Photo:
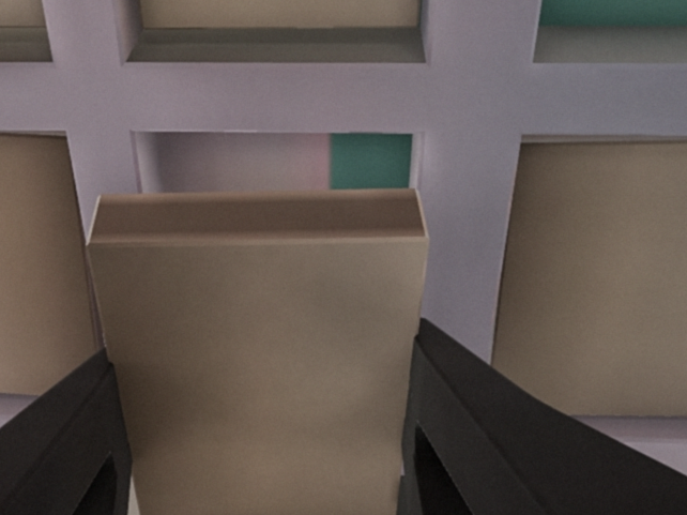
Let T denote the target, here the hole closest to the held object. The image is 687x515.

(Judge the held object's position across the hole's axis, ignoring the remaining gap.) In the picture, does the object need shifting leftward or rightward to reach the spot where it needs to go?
It needs shifting rightward.
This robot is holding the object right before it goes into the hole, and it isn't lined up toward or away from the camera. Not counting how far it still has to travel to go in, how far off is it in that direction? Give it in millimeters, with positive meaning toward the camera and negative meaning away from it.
+5.2 mm
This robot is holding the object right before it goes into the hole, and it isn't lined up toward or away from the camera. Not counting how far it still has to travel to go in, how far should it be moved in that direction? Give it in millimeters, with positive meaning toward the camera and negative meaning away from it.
-5.2 mm
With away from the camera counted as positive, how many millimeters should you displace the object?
5.2 mm
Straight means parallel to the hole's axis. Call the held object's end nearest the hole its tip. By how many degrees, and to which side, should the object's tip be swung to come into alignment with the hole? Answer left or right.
5 degrees, right
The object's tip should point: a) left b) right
b
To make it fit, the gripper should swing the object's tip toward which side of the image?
Right
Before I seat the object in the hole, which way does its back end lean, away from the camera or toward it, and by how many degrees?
Away from the camera, by 4 degrees.
